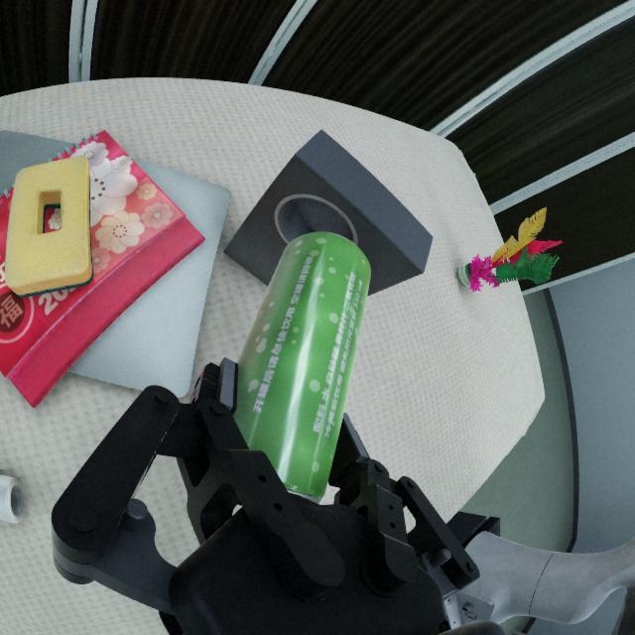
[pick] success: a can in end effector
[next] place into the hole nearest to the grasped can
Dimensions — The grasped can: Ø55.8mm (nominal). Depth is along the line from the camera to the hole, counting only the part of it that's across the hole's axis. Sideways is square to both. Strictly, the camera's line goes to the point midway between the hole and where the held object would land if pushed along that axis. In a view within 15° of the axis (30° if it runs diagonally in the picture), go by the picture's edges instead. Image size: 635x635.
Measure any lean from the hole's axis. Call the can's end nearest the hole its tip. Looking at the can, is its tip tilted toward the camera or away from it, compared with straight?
away
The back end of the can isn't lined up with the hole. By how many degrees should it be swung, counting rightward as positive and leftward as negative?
-8°
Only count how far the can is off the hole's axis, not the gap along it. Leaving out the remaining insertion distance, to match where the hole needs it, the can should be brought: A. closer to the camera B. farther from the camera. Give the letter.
B
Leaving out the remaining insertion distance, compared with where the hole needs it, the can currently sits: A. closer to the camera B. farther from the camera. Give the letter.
A
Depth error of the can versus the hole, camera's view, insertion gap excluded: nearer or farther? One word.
nearer
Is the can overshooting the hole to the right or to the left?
right
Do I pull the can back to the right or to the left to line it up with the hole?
left
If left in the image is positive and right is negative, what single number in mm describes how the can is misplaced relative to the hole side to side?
-18.1 mm
